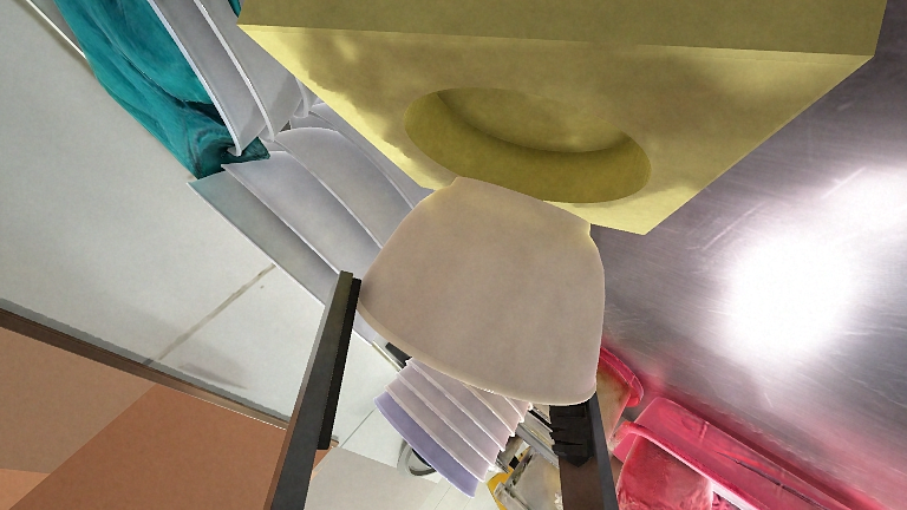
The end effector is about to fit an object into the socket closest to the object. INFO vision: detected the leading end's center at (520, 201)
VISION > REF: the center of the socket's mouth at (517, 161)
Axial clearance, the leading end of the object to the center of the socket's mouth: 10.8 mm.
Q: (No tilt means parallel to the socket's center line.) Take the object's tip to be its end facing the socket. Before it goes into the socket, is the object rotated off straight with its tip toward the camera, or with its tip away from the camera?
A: It's rotated with its tip toward the camera.
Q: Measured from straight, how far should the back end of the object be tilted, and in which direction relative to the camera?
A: 10°, toward the camera
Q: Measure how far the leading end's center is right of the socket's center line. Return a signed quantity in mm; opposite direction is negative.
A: 5.1
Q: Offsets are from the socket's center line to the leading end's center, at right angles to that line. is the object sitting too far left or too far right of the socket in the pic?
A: too far right
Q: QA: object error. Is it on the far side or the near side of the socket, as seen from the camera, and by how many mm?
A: Far side, 8.8 mm
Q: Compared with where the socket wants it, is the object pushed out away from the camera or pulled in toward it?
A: Pushed out
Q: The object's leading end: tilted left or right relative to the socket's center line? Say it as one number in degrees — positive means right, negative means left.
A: 5
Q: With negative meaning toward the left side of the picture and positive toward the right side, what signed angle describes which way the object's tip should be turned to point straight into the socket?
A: -5°
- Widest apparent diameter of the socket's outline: 254 px
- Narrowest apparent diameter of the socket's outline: 101 px
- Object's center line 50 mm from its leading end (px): (472, 326)
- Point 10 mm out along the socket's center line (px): (509, 189)
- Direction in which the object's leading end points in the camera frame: [0.34, -0.93, -0.12]
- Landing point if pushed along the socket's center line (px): (529, 173)
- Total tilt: 11°
